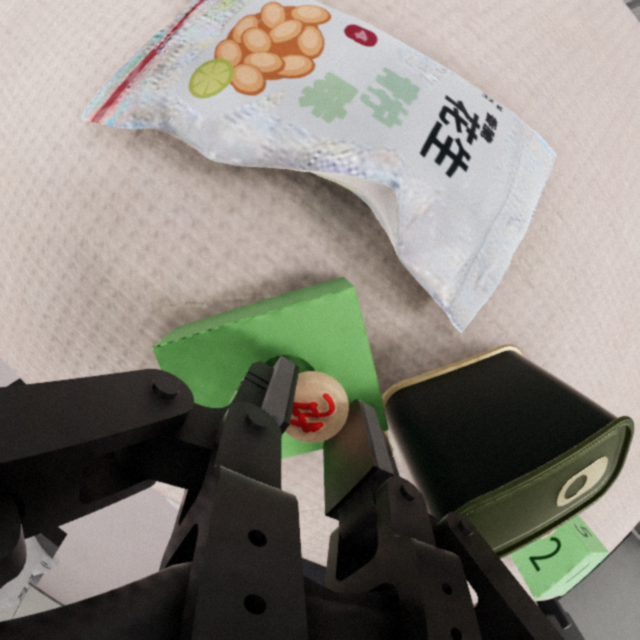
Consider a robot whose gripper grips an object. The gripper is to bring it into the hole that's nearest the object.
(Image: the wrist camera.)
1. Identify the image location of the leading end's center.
(311, 400)

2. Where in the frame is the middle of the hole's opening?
(287, 384)

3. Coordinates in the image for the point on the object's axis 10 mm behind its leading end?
(312, 414)

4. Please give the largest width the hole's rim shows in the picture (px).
63

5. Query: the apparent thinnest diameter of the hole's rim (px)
56

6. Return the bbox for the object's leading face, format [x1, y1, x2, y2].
[278, 369, 345, 429]

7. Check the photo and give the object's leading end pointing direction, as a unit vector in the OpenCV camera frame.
[-0.03, -0.20, 0.98]

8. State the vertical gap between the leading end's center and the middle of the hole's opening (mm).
18.0

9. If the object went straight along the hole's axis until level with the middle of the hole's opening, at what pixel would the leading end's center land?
(309, 379)

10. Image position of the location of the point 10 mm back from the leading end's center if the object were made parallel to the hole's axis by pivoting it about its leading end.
(313, 415)

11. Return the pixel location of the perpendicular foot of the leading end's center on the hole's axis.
(285, 406)

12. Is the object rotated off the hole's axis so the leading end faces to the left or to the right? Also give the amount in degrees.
1.9° right

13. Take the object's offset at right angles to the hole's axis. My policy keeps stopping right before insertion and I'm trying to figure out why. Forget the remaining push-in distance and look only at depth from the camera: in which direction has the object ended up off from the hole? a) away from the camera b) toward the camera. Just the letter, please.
b

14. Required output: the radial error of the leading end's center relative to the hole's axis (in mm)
9.4
